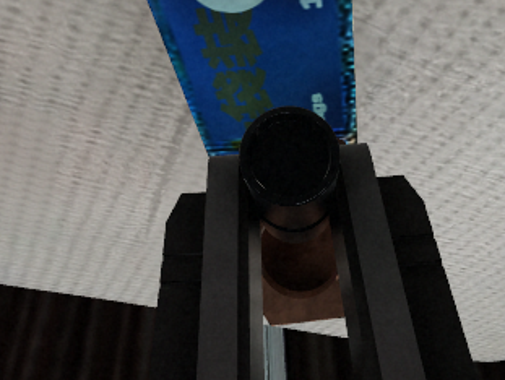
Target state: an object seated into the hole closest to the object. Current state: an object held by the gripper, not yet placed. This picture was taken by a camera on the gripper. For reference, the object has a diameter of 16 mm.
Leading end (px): (294, 203)
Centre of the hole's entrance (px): (298, 252)
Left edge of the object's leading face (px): (256, 203)
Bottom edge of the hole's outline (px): (299, 298)
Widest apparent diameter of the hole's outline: 91 px
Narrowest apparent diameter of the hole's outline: 85 px
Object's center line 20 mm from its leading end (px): (292, 185)
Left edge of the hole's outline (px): (256, 251)
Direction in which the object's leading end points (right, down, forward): [0.09, 0.41, 0.91]
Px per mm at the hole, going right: 4.3
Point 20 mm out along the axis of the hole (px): (297, 261)
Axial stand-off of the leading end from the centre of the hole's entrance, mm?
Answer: Hard to tell when looking along the axis: about 5 to 19 mm. A side view would settle it.
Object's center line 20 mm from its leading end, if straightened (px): (292, 204)
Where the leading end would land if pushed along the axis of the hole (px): (296, 203)
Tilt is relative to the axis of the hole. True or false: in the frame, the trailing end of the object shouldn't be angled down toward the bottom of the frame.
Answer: False
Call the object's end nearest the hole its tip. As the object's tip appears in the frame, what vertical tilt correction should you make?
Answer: Tip tilted up
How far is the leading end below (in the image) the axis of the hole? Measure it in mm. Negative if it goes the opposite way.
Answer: -10.9
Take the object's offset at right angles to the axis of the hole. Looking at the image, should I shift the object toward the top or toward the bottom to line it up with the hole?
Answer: Shift it toward the bottom of the image.
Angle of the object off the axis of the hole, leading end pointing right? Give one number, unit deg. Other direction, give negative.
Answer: 0
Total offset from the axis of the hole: 10.9 mm
